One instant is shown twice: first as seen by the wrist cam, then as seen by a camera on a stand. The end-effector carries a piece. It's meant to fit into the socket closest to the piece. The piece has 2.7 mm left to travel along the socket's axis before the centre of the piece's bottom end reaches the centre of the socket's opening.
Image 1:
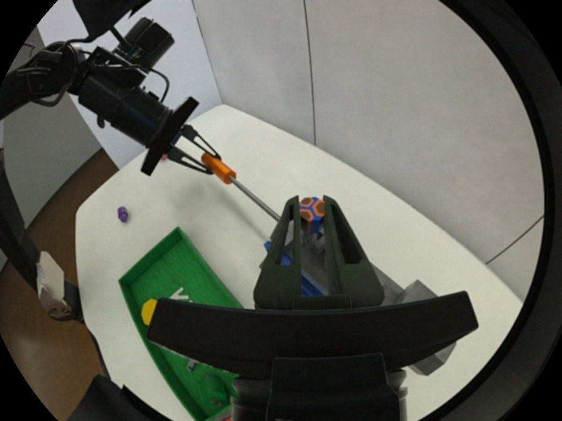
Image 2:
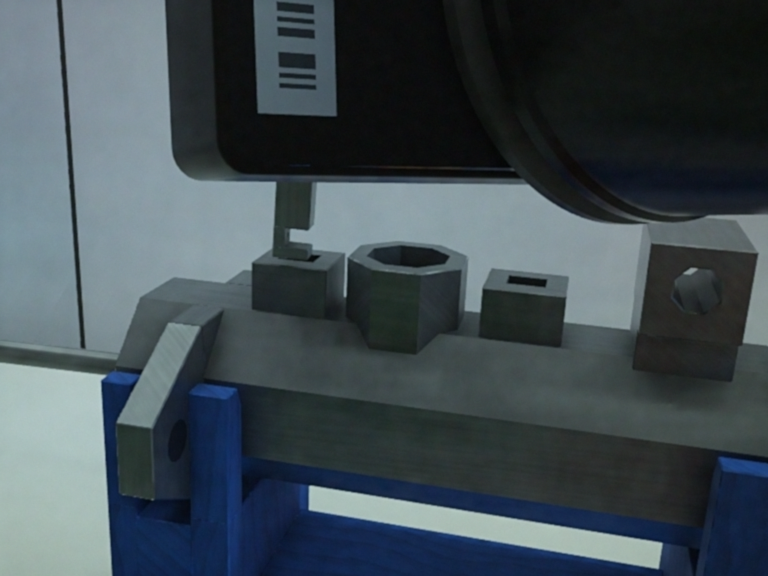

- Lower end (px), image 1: [309, 241]
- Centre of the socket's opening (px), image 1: [316, 234]
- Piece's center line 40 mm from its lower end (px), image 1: [311, 210]
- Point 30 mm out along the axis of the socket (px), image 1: [317, 211]
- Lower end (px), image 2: [292, 255]
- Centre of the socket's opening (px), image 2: [299, 257]
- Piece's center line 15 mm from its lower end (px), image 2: [296, 189]
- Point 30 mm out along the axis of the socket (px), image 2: [301, 128]
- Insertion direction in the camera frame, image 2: [-0.04, 0.95, 0.30]
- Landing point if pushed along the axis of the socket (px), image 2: [292, 267]
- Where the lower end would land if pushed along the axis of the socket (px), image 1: [309, 243]

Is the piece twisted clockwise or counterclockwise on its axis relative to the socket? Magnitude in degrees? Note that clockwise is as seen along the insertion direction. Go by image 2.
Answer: Counterclockwise, 6°

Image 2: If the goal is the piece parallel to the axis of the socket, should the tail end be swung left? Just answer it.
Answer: Yes

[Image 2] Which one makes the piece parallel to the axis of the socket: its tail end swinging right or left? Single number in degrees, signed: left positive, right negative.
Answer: 3

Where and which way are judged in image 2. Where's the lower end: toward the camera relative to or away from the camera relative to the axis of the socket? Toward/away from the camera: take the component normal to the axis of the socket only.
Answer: Toward

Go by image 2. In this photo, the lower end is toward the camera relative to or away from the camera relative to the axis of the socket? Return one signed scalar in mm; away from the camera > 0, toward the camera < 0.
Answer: -8.7

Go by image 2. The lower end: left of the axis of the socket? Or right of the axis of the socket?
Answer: Left

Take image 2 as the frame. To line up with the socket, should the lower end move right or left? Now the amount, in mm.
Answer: Right, 1.7 mm

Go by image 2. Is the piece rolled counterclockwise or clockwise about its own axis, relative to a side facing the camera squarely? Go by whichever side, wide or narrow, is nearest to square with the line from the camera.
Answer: Clockwise
